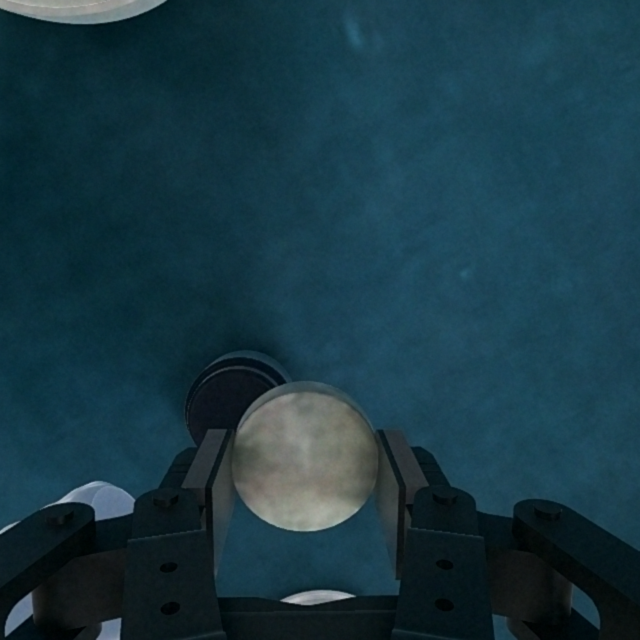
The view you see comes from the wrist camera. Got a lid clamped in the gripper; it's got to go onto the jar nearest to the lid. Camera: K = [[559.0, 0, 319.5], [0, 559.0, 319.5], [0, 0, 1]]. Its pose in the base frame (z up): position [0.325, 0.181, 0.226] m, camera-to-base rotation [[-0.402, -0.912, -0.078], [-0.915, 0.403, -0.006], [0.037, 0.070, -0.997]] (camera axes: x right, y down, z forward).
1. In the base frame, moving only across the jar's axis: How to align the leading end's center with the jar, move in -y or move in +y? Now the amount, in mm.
21.3 mm +y
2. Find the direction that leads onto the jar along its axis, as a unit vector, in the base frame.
[0.00, 0.00, -1.00]
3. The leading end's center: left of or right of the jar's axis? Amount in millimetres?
23.2 mm right
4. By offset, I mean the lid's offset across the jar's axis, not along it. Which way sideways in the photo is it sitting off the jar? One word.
right
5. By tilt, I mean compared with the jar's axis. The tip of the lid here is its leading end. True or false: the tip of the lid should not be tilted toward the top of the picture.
True
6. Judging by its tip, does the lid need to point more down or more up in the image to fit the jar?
down
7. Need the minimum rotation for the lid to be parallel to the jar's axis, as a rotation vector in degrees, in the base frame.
[3, 6, 0]
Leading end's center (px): (305, 448)
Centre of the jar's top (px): (236, 419)
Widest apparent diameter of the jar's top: 100 px
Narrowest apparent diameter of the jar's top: 97 px
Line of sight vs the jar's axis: 15°
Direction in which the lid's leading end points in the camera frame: [-0.03, -0.18, 0.98]
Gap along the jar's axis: 34.6 mm
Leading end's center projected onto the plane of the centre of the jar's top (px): (304, 418)
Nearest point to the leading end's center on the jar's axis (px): (223, 449)
